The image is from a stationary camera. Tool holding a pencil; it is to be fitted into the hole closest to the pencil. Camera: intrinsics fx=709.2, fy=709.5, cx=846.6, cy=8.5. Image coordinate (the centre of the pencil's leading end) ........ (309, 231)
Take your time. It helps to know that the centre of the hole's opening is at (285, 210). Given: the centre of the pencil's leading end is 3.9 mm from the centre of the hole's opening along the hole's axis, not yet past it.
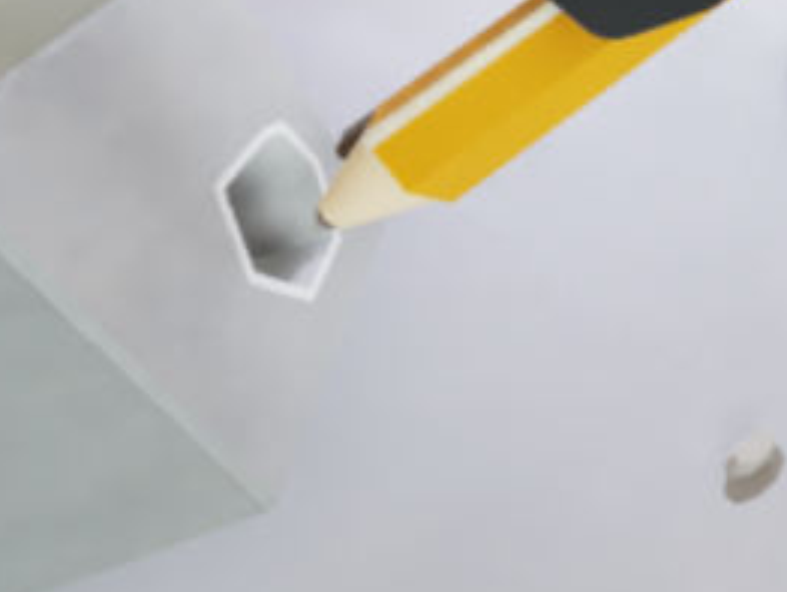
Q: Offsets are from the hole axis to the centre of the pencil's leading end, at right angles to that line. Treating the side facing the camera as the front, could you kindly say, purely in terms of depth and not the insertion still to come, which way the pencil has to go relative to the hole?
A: Toward the back
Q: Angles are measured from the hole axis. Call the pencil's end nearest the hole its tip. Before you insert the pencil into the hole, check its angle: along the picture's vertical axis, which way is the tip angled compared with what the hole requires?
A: Down
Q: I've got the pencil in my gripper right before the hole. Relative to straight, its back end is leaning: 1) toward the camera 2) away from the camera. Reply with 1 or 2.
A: 1
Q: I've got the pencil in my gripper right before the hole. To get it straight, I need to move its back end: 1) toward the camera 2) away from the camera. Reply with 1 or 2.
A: 2
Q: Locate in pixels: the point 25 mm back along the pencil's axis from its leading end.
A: (566, 44)
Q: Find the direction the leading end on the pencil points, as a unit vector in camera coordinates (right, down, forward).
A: [-0.80, 0.60, -0.08]
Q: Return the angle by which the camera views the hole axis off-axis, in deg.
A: 60.6°
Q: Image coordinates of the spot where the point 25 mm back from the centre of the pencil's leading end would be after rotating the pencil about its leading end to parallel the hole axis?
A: (620, 139)
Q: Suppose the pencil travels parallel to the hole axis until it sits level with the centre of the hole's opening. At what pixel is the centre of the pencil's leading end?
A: (256, 247)
